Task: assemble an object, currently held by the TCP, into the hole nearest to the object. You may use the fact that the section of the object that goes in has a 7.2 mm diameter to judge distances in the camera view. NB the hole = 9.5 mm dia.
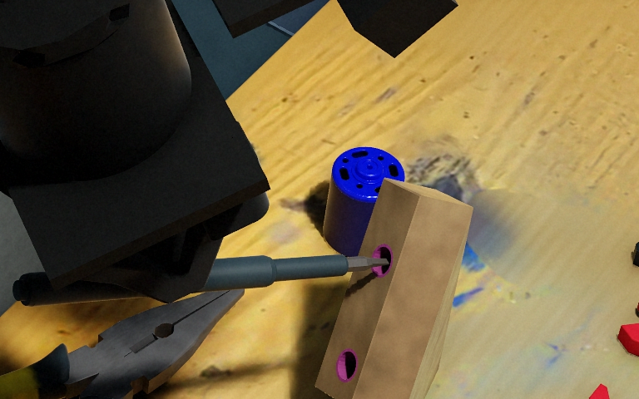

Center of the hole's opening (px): [381, 260]
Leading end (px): [387, 261]
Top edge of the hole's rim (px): [384, 246]
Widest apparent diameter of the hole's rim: 29 px
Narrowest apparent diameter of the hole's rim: 18 px
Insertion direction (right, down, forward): [0.77, 0.17, 0.61]
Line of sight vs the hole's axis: 51°
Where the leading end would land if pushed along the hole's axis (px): [392, 262]
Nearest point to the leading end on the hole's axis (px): [376, 259]

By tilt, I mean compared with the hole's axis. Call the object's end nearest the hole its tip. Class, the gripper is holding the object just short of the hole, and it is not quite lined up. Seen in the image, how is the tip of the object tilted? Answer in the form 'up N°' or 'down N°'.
up 14°

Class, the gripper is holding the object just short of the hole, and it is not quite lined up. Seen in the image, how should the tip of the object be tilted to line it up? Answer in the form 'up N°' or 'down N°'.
down 14°

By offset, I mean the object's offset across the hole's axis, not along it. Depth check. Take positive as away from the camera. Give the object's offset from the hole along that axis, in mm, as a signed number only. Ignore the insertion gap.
-5.6

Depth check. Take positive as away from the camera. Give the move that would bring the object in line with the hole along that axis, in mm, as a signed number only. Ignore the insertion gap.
+5.6

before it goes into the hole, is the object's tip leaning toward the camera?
yes
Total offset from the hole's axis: 5.6 mm
